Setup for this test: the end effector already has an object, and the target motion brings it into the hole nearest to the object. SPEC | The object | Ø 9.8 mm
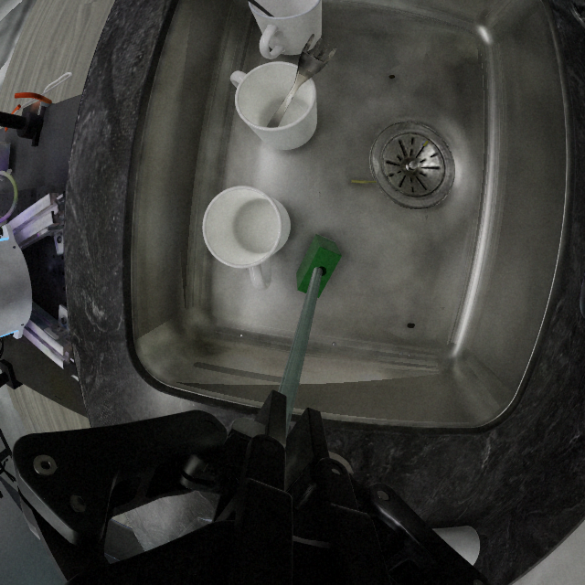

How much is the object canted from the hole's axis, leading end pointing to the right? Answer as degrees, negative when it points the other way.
10
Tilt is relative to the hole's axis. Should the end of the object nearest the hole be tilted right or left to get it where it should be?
left
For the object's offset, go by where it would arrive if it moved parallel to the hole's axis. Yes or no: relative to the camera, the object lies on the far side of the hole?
No
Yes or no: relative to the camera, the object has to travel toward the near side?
No
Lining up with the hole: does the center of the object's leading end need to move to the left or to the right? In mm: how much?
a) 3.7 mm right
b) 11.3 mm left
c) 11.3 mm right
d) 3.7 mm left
a
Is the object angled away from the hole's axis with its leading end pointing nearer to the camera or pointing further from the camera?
further
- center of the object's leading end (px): (317, 271)
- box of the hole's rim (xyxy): [316, 266, 326, 276]
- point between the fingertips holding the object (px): (284, 418)
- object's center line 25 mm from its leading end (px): (315, 281)
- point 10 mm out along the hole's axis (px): (322, 275)
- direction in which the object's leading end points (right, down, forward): [0.17, -0.44, 0.88]
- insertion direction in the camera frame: [-0.02, -0.48, 0.88]
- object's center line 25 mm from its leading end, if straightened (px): (320, 282)
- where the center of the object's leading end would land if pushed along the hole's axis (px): (317, 269)
